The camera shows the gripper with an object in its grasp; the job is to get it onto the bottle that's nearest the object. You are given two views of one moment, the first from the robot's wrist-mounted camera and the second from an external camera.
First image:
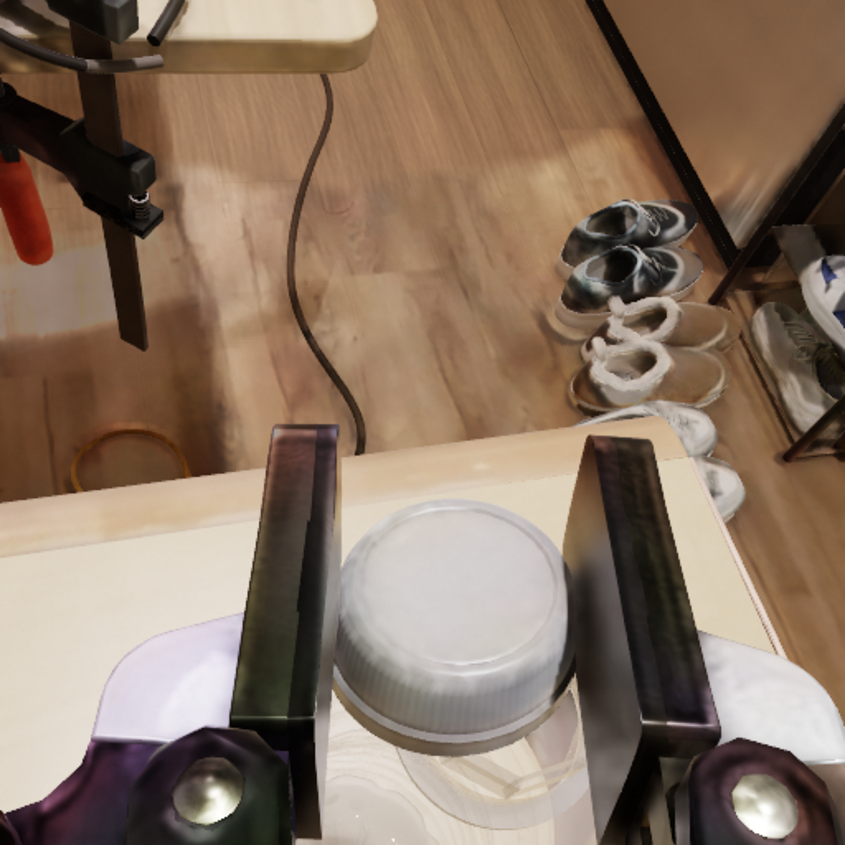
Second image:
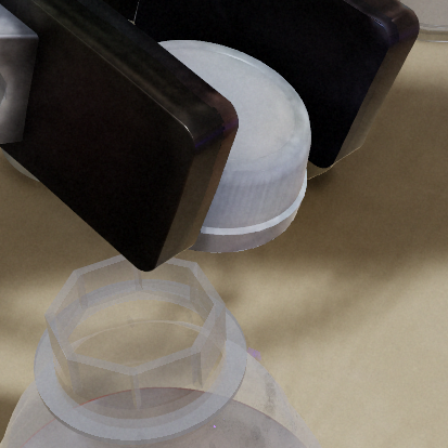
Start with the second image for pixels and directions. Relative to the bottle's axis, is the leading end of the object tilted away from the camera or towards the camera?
away
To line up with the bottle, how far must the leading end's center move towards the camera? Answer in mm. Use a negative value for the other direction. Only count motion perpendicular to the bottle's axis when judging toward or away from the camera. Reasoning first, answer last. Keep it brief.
The second image: leading end at (192, 171), bottle at (134, 308)
The first image: leading end at (450, 640), bottle at (520, 689)
Let g be the gap along the axis, d the offset away from the second image's camera, and s the offset to the right in the second image
s ≈ 9.4 mm
In the second image it looks 17.0 mm out along the axis: 0.73 g + 0.69 d - 0.03 s = 17.0
In the first image it looks -1.6 mm out along the axis: 0.4 g - 0.91 d + 0.02 s = -1.6
Solving: g = 15.4 mm, d = 8.7 mm
Final answer: 8.7
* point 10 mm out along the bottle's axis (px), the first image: (542, 665)
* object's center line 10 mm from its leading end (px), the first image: (456, 589)
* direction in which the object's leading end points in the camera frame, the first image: [-0.05, 0.72, 0.69]
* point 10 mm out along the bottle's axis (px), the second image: (127, 253)
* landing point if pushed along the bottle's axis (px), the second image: (196, 260)
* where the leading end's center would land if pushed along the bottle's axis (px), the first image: (425, 680)
